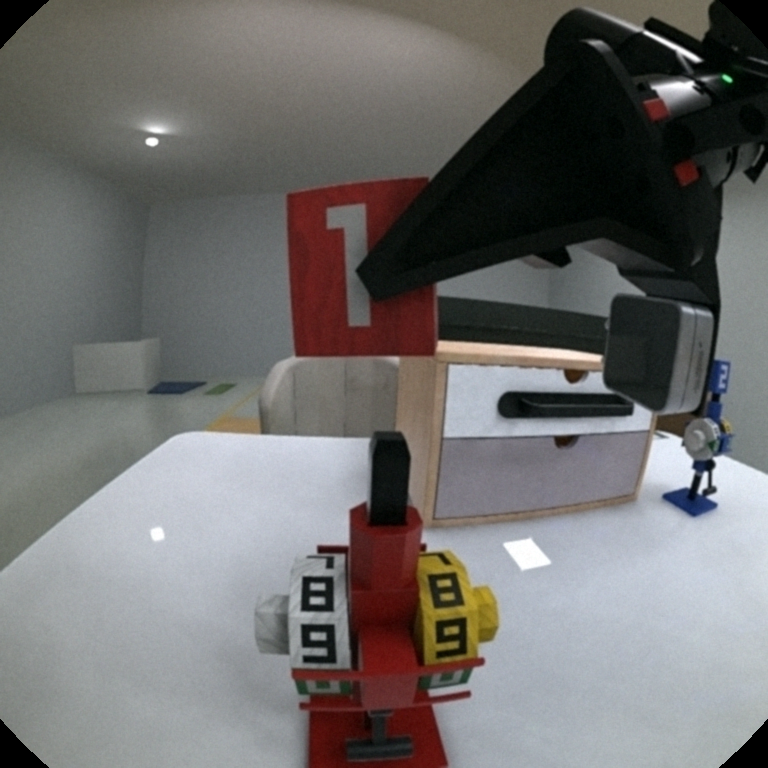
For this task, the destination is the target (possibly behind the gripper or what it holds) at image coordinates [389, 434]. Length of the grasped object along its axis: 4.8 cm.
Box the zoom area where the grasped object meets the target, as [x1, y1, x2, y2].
[250, 200, 530, 480]
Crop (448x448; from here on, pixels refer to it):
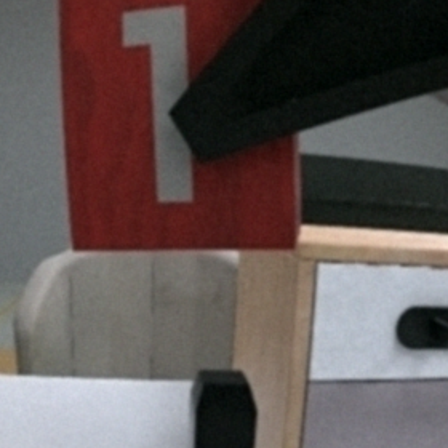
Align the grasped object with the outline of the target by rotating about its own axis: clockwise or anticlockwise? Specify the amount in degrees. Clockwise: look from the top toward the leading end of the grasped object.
Anticlockwise, 12.7°
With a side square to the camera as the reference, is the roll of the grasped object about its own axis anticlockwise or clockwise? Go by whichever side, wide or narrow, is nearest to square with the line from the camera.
Clockwise
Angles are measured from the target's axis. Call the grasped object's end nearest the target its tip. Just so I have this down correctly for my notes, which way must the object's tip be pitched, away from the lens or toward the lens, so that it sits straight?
Toward
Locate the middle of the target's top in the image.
[223, 375]
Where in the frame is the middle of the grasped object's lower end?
[190, 241]
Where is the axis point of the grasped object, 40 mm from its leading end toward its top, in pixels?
[181, 26]
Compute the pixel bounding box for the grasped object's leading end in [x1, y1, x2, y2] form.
[71, 232, 300, 252]
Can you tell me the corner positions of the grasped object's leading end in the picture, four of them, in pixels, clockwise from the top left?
[71, 252], [109, 234], [300, 232], [296, 251]
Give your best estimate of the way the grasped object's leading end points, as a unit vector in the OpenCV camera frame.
[0.04, 0.96, 0.26]
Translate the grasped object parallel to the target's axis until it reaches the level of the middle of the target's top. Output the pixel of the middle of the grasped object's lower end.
[185, 373]
